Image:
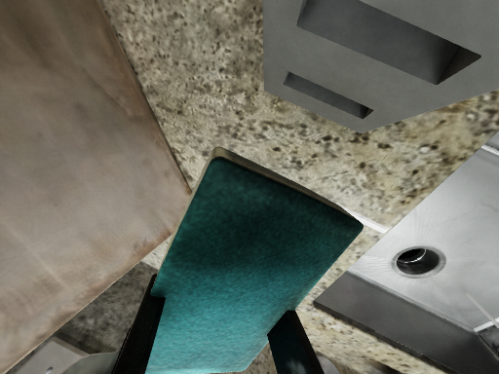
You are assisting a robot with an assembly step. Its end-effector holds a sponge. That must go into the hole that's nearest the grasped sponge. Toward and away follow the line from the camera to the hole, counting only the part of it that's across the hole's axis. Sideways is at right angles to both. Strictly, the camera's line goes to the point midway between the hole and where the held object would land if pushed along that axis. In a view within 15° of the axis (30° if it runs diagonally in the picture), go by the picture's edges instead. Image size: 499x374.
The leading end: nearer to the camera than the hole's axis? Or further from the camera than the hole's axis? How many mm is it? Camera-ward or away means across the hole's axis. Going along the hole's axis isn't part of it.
nearer, 18.6 mm
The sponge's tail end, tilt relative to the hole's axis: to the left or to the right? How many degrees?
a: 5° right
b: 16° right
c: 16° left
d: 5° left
d
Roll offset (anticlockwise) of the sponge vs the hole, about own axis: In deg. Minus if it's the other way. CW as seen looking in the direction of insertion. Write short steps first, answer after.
Across its leading end, its midline runs from (218, 148) to (354, 213)
Matched to the hole, that would run from (223, 145) to (376, 228)
So it's rolled about 21° clockwise
Final answer: -21
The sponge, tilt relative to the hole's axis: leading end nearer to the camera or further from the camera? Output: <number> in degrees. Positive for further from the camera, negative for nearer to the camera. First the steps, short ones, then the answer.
Leading end at (299, 187)
50 mm back along its center line: (243, 273)
If it were straight, that would be at (248, 284)
The difference has a component of 6.2 px further from the camera
At about 1.43 px/mm, that's 6.2 / 1.43 = 4.3 mm
Its tail end leans asin(4.3 / 50) = 5° that way, so its leading end points nearer to the camera
Final answer: -5
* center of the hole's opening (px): (380, 38)
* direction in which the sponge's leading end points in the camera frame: [0.46, -0.84, -0.28]
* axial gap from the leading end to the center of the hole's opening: 72.0 mm
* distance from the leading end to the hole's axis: 18.7 mm
